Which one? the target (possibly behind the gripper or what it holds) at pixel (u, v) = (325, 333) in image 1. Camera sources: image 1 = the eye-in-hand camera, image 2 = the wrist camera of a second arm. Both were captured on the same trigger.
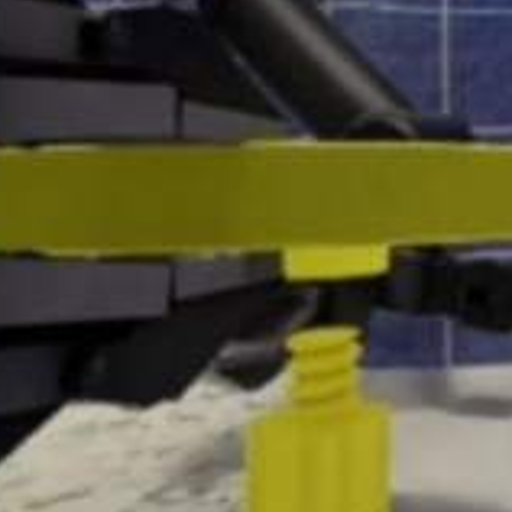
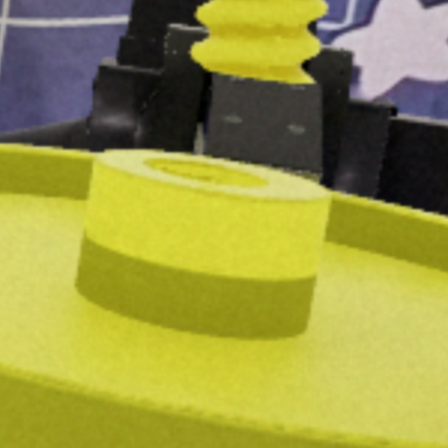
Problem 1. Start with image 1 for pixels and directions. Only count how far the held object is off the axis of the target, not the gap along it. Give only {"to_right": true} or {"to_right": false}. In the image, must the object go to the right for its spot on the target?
{"to_right": true}

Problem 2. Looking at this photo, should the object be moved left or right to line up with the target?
It should be moved right.

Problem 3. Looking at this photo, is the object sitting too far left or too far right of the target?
It's sitting too far left.

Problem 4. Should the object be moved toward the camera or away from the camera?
toward the camera
